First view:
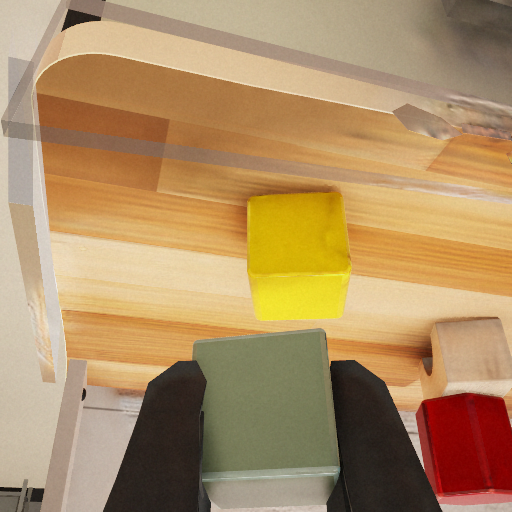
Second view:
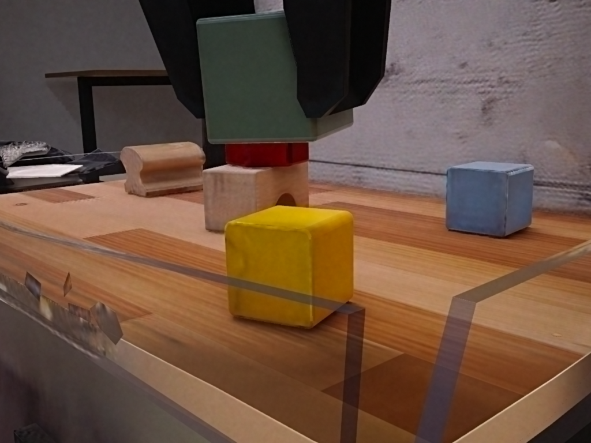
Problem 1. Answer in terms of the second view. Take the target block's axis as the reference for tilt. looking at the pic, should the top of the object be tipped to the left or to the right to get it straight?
right

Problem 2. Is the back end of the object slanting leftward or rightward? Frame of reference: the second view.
It slants leftward.

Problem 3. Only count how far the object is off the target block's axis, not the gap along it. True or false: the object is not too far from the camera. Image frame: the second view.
True

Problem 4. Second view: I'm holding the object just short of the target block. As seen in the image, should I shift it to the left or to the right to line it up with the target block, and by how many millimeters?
To the right, 1.3 mm

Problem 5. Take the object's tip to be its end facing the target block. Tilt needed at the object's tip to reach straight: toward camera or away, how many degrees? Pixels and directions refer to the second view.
Toward, 3°
